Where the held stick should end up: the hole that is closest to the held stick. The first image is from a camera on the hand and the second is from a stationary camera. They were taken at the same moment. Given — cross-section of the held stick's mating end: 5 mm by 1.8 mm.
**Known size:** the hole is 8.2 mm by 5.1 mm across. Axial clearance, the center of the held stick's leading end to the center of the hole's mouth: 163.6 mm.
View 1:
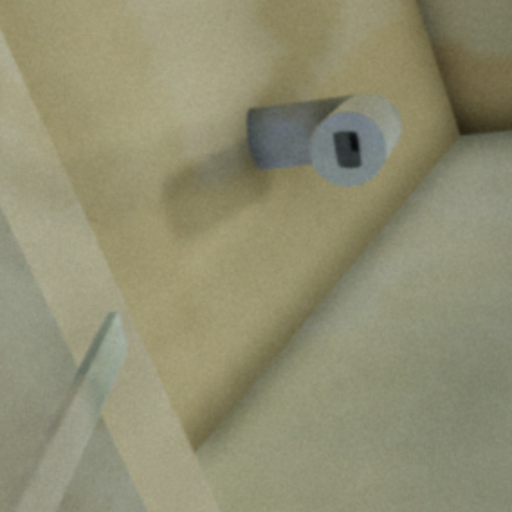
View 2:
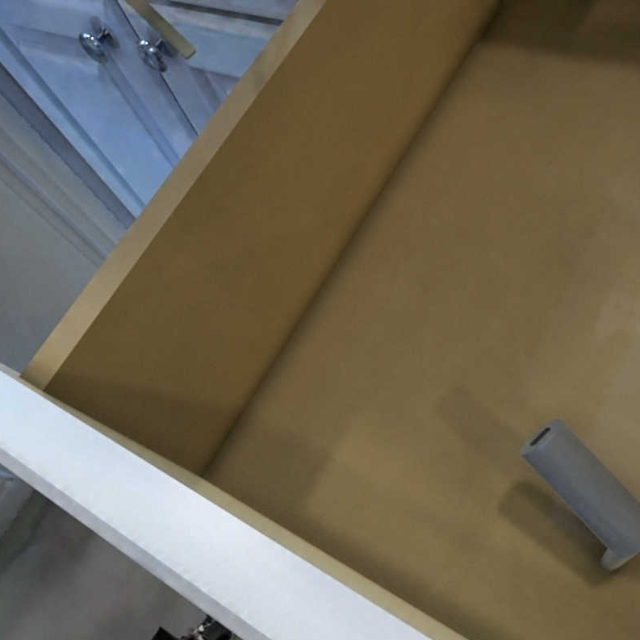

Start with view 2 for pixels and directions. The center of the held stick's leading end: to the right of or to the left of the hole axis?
right

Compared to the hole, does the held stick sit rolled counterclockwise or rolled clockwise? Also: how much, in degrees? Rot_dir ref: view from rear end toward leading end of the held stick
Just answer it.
counterclockwise, 1°

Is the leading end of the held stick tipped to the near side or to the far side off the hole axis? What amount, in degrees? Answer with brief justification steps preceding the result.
If it were straight, the held stick would be seen about 122° from end-on
It's seen about 116° from end-on
Its rear end leans 122 - 116 = 6° to the near side, so its leading end points to the far side
Answer: far side, 6°

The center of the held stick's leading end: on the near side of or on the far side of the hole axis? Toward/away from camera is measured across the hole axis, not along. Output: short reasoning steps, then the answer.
Leading end at (191, 55), hole at (540, 436)
Gap along the axis ≈ 163.6 mm
Pushed straight in, it lands at (544, 427)
Its miss has a component of 3.7 px to the far side
Scale that way ≈ 0.78 px/mm
Offset = 3.7 / 0.78 = 4.7 mm
Answer: far side

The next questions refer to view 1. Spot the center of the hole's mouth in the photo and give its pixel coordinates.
(347, 149)

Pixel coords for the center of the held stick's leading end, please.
(117, 331)

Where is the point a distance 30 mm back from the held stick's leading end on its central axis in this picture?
(50, 448)

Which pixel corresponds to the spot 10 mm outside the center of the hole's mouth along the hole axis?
(341, 156)

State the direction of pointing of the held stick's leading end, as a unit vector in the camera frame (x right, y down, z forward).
[0.22, -0.27, 0.94]

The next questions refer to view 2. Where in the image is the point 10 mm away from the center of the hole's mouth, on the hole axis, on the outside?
(517, 412)

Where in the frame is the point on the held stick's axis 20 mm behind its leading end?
(145, 10)

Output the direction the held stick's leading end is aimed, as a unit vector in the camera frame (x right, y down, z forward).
[0.73, 0.69, 0.05]

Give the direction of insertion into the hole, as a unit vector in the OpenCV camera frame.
[0.68, 0.73, -0.03]

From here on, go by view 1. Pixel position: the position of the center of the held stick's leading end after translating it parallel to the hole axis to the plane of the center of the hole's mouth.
(326, 134)
